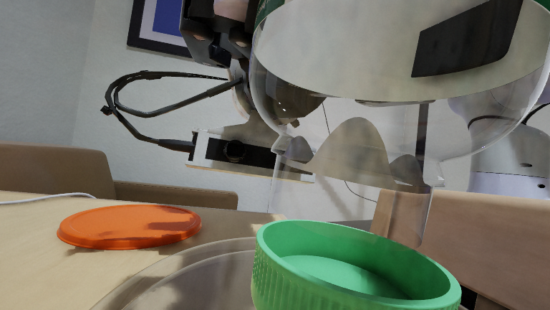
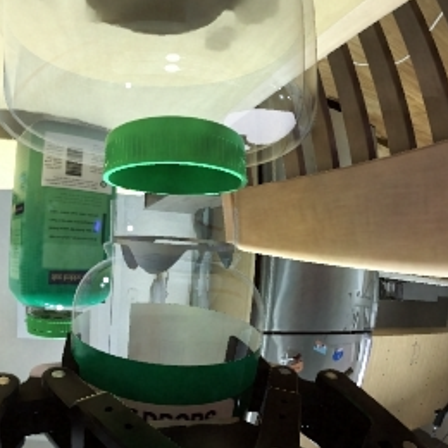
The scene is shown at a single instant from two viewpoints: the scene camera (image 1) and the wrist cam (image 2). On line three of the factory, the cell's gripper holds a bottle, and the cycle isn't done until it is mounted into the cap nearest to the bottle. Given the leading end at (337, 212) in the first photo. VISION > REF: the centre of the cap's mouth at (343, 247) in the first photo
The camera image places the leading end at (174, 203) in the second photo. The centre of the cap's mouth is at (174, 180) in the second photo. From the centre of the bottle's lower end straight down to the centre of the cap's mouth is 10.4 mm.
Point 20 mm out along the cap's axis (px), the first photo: (350, 187)
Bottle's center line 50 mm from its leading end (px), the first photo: (366, 72)
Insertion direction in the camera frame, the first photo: [-0.13, 0.99, -0.03]
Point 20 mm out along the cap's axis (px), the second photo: (173, 228)
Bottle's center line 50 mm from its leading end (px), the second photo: (167, 324)
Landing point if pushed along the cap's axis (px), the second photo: (175, 178)
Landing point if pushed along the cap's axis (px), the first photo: (333, 241)

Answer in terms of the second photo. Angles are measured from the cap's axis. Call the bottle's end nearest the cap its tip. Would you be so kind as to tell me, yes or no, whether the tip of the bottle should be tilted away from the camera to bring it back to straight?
Yes

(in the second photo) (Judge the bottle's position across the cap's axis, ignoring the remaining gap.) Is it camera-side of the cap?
Yes.

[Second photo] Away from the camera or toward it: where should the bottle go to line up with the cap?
Away from it

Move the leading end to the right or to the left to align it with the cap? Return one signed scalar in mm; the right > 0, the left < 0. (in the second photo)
-0.2

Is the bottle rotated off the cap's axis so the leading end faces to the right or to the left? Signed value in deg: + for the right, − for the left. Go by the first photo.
-4.6

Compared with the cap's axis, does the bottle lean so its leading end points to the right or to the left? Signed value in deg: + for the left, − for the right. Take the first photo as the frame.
+4.6
